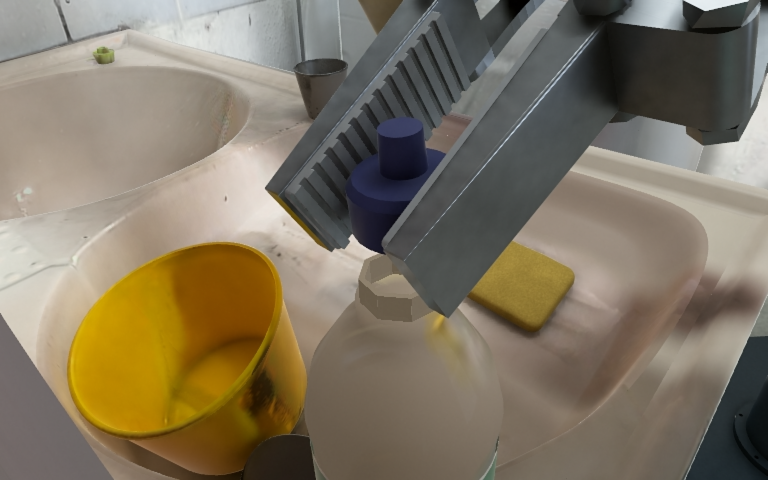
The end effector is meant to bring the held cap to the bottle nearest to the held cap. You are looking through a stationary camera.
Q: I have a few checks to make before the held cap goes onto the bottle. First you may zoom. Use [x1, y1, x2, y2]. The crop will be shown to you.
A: [290, 70, 580, 360]
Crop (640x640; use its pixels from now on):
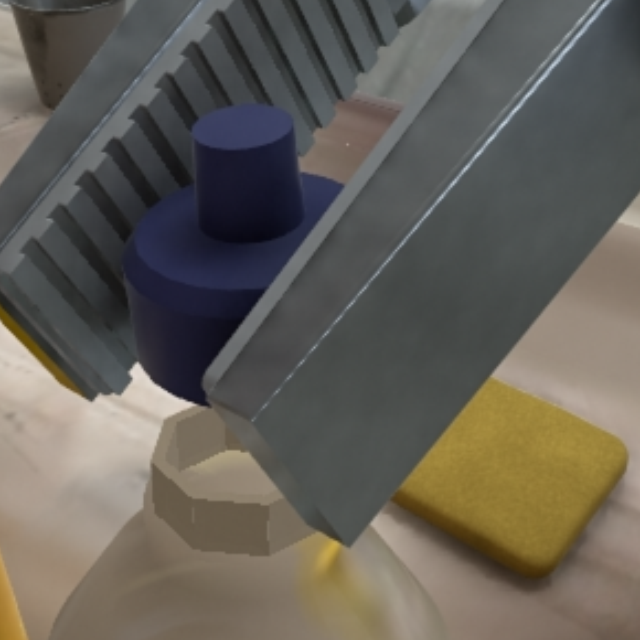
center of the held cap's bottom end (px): [262, 332]
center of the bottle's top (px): [243, 445]
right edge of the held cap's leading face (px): [391, 322]
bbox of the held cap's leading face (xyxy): [135, 265, 391, 411]
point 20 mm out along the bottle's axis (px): [239, 280]
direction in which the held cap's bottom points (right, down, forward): [0.11, 0.80, 0.58]
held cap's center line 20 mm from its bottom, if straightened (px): [260, 142]
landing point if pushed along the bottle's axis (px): [264, 453]
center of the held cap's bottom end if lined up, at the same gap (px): [240, 325]

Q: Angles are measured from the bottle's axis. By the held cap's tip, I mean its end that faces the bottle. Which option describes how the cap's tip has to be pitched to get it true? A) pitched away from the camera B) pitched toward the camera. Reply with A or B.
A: B

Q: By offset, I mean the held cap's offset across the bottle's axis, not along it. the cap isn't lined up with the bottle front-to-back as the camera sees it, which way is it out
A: forward, toward the camera

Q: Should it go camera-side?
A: No.

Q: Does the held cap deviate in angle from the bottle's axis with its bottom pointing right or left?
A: right

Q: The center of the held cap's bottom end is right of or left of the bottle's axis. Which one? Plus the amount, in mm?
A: right, 2 mm

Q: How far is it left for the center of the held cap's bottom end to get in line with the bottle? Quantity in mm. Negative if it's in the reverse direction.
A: 2
